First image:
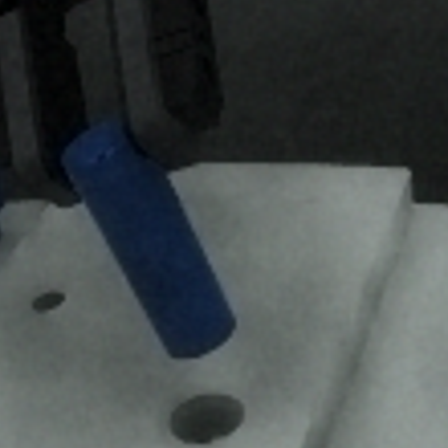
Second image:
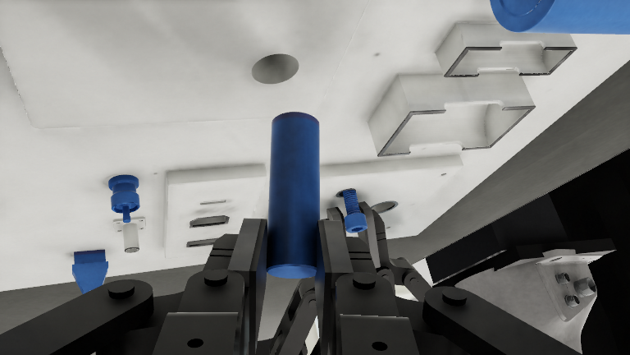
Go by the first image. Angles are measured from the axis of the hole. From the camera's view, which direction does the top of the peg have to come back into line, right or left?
Right

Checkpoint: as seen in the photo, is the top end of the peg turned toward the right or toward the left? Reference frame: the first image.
left

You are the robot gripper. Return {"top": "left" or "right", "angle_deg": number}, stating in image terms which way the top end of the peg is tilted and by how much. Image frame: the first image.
{"top": "left", "angle_deg": 13}

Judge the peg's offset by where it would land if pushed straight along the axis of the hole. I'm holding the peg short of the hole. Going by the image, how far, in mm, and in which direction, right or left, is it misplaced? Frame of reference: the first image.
2.5 mm, right

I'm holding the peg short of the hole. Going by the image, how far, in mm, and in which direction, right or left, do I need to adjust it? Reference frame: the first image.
2.5 mm, left
